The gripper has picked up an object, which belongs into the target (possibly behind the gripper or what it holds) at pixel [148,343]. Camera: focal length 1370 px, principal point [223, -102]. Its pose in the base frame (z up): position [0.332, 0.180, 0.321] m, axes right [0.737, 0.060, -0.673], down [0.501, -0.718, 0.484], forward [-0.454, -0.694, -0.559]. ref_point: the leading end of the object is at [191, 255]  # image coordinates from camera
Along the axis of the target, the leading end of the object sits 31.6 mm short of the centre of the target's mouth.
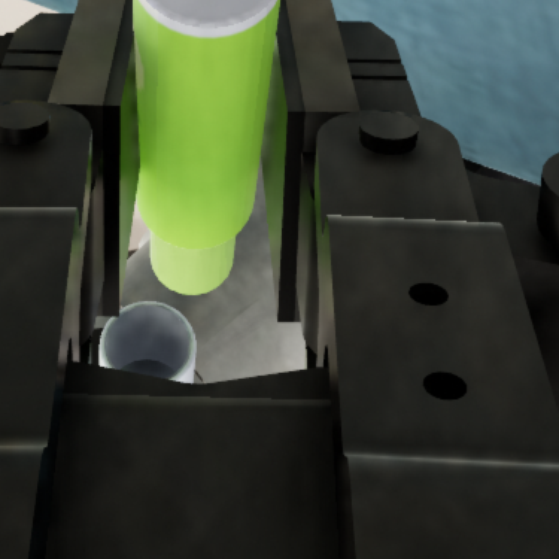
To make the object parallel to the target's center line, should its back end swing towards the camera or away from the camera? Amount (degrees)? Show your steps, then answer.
If it were straight, the object would be seen about 31° from end-on
It's seen about 24° from end-on
Its back end leans 31 - 24 = 7° towards the camera, so its leading end points away from the camera
=> away, 7 degrees
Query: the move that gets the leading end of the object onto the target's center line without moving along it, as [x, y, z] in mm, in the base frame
[-6.5, 0.0, 0.9]
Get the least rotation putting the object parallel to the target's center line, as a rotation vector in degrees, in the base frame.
[-6, 0, 4]
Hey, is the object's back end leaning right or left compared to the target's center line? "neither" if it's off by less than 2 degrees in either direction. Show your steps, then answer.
Leading end at [191, 255]
50 mm back along its center line: [203, 53]
If it were straight, that would be at [210, 9]
The difference has a component of 5.5 px left
At about 9.34 px/mm, that's 5.5 / 9.34 = 0.6 mm
Its back end leans asin(0.6 / 50) = 1° that way, so its leading end points right
=> neither
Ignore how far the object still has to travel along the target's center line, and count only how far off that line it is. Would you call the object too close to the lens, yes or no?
Yes
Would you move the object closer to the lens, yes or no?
No
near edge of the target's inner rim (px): [145, 382]
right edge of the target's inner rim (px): [189, 345]
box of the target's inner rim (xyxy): [107, 305, 189, 382]
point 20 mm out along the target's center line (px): [150, 274]
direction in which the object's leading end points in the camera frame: [-0.04, 0.63, 0.78]
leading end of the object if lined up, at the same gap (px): [152, 229]
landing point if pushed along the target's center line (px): [183, 367]
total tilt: 7 degrees
